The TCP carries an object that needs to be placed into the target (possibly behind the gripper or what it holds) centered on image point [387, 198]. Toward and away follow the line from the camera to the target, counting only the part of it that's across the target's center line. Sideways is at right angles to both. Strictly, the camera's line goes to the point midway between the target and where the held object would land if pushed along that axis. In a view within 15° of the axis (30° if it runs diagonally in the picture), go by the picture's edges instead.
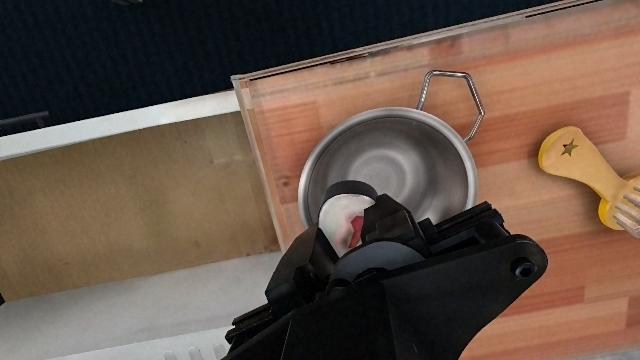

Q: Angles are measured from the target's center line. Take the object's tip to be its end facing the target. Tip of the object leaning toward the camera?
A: No

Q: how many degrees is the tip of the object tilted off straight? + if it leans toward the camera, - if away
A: -4°

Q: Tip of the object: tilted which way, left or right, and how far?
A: 6° to the right

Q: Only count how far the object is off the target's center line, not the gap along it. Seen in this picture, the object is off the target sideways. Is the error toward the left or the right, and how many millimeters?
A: Toward the left, 19.0 mm

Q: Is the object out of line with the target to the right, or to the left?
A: left

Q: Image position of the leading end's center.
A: (352, 212)

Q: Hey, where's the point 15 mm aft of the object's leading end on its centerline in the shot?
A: (352, 225)

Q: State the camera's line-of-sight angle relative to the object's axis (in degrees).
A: 22

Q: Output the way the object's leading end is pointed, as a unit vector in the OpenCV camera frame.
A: [0.09, -0.28, 0.95]

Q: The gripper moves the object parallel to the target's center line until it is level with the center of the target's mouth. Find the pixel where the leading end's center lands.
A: (349, 202)

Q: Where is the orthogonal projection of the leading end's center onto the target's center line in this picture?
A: (393, 208)

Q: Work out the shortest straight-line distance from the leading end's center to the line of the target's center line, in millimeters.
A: 20.2
